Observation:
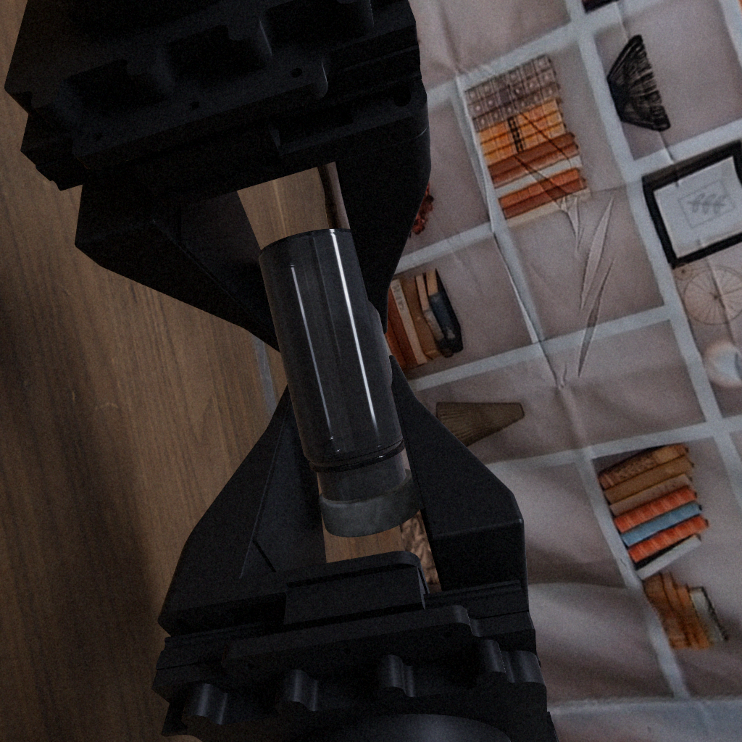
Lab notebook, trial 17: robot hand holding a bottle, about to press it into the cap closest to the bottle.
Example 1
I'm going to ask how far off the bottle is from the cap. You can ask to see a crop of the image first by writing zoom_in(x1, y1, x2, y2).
zoom_in(200, 180, 580, 560)
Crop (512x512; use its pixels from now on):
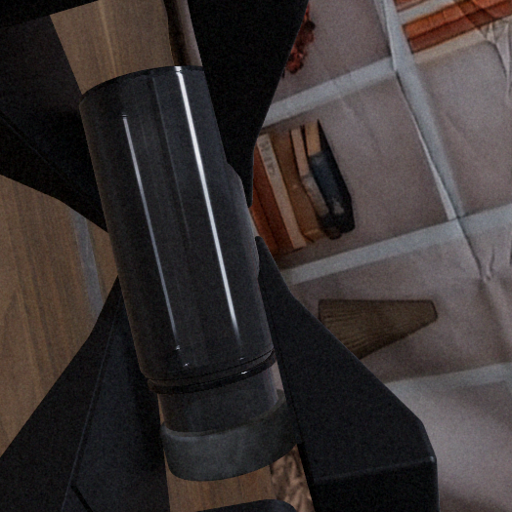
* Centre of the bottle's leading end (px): (221, 409)
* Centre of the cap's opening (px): (224, 410)
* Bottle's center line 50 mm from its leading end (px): (179, 222)
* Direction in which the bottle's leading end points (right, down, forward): [0.22, 0.98, 0.04]
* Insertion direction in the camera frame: [0.24, 0.97, 0.05]
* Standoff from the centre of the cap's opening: 1.1 mm
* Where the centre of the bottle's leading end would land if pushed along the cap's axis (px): (222, 413)

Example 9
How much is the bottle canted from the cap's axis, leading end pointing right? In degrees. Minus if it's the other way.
-1

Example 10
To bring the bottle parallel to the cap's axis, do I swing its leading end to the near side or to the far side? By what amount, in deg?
0°
